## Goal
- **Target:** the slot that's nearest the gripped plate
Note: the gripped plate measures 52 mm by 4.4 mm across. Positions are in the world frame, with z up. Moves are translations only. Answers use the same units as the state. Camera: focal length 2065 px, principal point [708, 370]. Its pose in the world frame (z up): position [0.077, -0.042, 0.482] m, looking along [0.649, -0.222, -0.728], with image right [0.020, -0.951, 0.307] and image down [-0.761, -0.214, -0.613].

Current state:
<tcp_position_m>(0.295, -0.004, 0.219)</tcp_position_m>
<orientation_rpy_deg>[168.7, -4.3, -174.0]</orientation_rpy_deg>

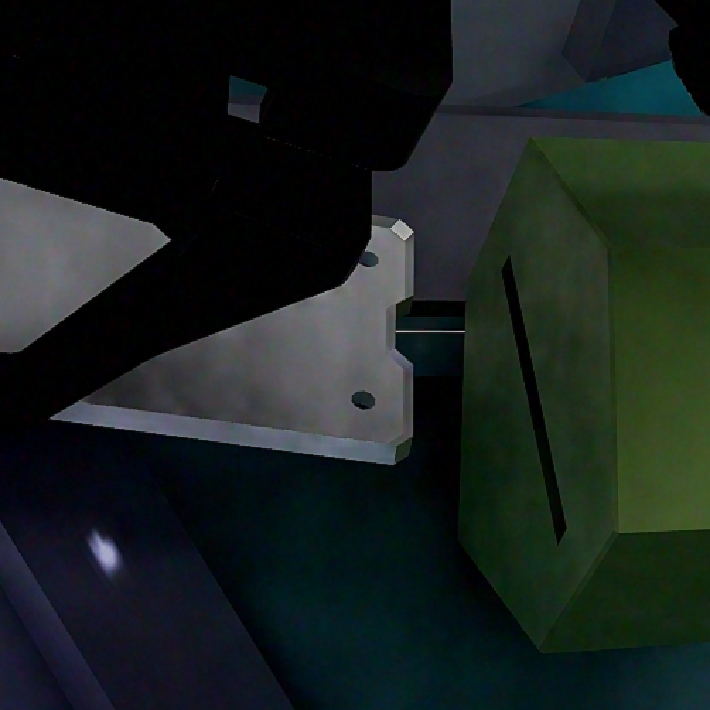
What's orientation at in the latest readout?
[168.7, -4.3, -174.0]
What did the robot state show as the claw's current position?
(0.295, -0.004, 0.219)
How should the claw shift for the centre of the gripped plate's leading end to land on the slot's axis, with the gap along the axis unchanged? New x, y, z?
(0.281, -0.008, 0.222)
